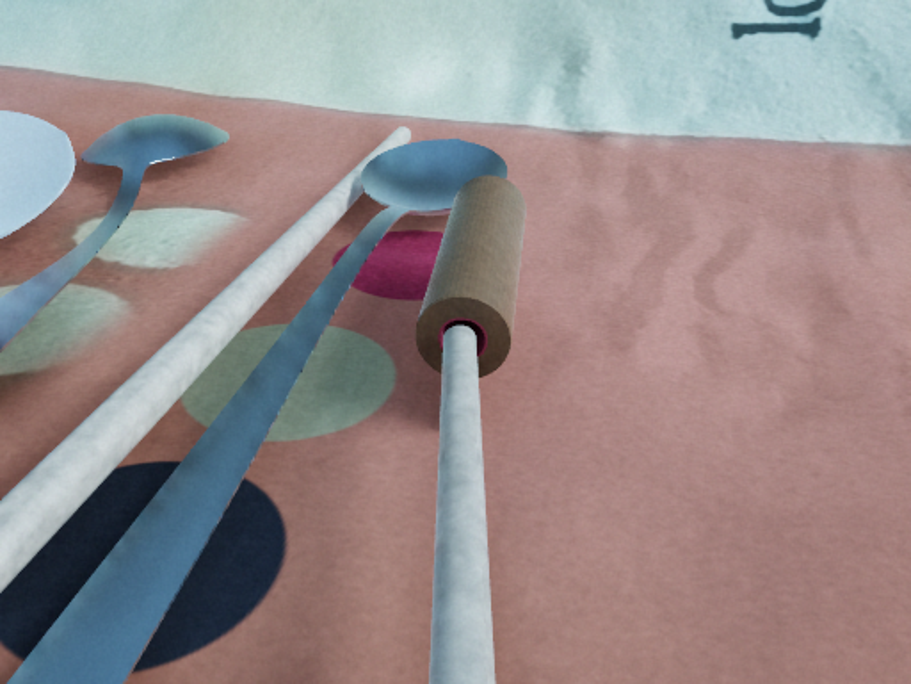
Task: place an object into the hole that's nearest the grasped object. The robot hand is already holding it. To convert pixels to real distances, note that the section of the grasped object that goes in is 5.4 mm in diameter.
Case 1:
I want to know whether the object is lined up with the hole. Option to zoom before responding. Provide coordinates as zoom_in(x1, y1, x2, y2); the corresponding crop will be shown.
zoom_in(350, 270, 560, 480)
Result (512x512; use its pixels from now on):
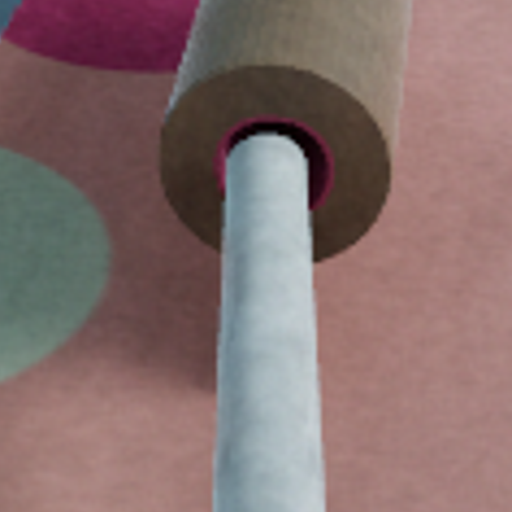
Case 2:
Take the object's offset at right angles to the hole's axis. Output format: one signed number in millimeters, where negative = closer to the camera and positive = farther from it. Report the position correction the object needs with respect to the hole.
2
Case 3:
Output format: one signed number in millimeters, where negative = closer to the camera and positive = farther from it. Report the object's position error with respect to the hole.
-2
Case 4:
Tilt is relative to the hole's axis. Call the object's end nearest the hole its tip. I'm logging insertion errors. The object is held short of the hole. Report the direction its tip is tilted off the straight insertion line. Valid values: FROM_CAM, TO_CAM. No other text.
TO_CAM
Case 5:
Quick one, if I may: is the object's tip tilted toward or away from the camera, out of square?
Toward
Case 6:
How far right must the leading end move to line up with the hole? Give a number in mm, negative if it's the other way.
1
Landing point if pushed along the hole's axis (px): [270, 139]
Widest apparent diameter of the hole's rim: 110 px
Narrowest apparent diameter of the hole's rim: 94 px
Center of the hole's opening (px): [274, 169]
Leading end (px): [266, 159]
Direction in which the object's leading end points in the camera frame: [0.00, -0.55, 0.83]
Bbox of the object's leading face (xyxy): [226, 125, 306, 192]
